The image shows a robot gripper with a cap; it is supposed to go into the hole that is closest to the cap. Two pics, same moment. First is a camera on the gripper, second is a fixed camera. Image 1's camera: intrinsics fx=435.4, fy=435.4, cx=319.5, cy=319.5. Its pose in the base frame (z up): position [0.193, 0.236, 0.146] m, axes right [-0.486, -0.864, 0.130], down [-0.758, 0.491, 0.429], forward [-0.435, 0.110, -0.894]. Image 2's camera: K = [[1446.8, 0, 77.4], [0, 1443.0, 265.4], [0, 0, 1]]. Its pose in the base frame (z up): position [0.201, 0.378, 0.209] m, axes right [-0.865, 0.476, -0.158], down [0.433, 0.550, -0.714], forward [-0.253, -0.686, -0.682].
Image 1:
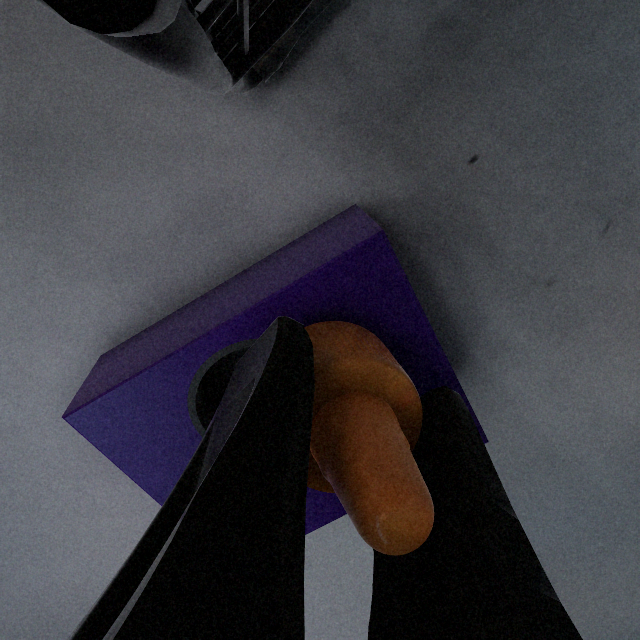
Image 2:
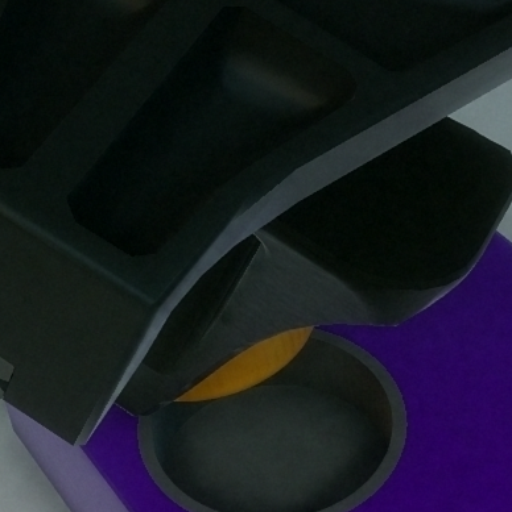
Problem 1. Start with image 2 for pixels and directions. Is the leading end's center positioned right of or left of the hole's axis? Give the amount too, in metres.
Left, 0.0068 m

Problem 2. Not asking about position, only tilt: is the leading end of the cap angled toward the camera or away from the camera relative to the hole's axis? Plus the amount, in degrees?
Toward, 5 degrees

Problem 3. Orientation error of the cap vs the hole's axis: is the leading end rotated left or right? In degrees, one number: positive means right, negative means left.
7

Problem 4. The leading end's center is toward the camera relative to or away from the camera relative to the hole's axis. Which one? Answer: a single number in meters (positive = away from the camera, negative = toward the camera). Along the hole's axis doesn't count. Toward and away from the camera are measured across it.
0.0154

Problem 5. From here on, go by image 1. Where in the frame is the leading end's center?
[328, 384]

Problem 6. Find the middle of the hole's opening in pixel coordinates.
[263, 403]

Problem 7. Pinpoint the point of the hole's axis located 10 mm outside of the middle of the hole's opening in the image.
[264, 430]

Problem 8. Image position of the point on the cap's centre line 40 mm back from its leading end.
[390, 506]

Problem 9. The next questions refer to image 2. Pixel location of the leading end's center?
[207, 322]

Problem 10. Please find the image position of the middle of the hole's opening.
[270, 421]

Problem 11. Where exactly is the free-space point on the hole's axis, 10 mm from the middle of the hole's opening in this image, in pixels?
[264, 371]

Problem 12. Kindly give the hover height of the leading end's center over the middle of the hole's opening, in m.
0.0044 m

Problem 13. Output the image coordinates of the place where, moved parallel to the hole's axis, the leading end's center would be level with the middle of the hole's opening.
[210, 343]

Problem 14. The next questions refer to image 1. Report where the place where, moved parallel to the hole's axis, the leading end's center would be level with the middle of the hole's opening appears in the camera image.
[325, 373]
